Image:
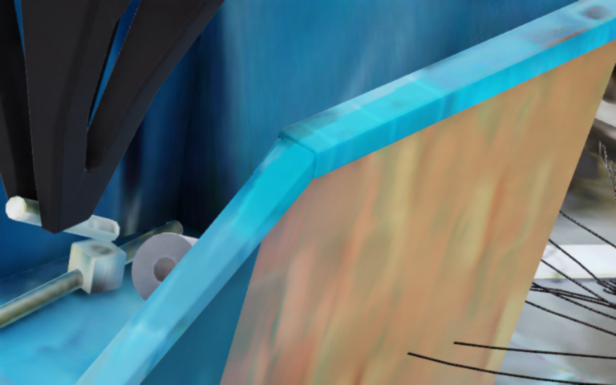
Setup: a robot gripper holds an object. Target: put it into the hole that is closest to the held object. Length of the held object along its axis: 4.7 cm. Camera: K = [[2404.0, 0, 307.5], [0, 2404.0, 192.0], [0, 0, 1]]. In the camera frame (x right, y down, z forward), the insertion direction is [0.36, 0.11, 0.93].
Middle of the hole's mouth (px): (165, 270)
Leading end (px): (110, 230)
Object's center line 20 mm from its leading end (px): (71, 221)
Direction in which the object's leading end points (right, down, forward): [0.36, 0.12, 0.93]
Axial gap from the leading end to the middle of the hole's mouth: 33.7 mm
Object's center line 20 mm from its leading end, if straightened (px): (72, 222)
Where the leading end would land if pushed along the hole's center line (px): (169, 244)
